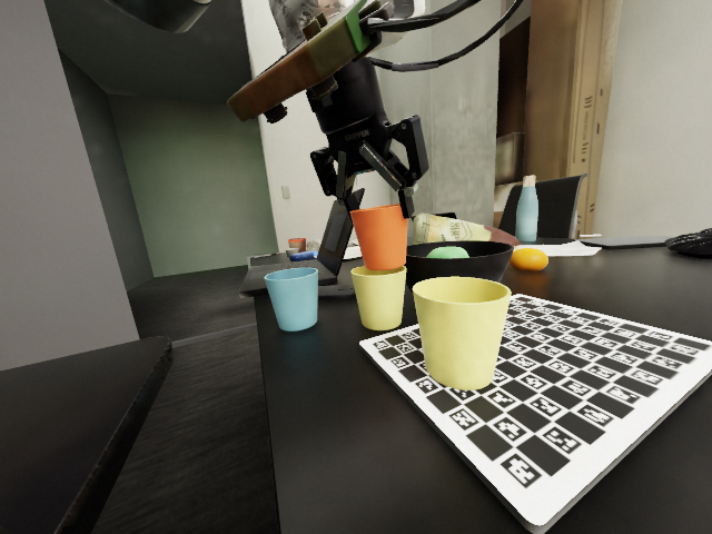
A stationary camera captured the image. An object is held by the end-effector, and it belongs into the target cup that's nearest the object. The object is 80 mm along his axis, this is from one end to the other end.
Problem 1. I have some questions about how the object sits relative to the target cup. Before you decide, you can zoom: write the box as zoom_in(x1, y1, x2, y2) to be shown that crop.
zoom_in(310, 150, 450, 290)
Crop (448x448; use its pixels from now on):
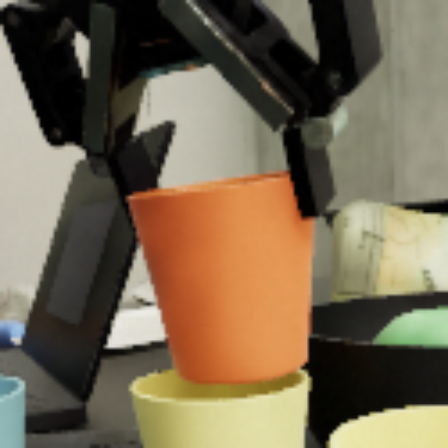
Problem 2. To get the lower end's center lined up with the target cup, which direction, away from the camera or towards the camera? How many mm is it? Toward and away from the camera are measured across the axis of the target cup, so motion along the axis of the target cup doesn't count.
Can't tell exactly from this view: probably between 11.0 mm towards and 19.0 mm away. A closer look or another angle would help.
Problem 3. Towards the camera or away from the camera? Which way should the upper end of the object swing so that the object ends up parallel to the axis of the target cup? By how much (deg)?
away, 4°
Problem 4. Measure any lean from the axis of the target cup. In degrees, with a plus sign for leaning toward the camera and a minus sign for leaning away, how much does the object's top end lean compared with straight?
+4°
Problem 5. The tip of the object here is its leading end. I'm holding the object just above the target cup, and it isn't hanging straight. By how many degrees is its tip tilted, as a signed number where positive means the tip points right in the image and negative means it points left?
3°
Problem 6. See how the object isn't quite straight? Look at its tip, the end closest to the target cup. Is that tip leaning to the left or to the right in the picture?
Right
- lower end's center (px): (241, 367)
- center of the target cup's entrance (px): (218, 380)
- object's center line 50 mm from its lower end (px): (228, 255)
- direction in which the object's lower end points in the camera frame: [0.14, 0.95, 0.26]
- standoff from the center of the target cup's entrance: 4.3 mm
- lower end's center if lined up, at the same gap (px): (218, 370)
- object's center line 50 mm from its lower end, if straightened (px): (234, 253)
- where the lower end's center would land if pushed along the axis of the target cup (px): (241, 376)
